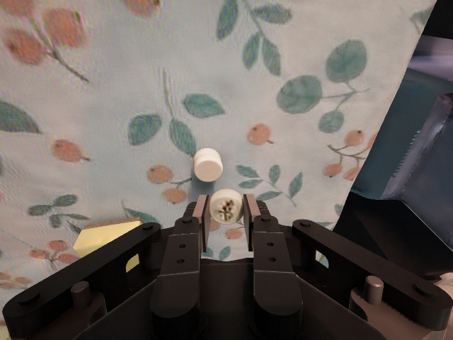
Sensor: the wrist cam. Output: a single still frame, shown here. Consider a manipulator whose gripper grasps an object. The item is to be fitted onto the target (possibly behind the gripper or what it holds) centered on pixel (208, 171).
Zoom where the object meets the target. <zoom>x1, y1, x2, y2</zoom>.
<zoom>160, 120, 270, 230</zoom>
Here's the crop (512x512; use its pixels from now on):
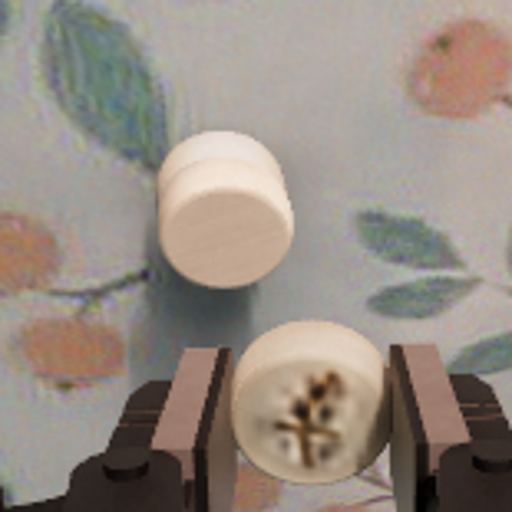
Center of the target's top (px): (226, 240)
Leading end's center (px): (311, 385)
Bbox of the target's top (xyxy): [159, 186, 291, 290]
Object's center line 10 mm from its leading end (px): (311, 423)
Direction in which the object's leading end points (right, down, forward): [0.01, -0.42, 0.91]
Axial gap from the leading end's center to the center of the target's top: 37.8 mm
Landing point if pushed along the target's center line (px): (292, 238)
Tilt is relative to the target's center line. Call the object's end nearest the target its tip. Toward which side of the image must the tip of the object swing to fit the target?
Left
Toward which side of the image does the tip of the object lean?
Right
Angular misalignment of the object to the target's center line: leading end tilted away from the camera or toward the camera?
Away
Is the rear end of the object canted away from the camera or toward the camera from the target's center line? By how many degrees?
Toward, 12 deg
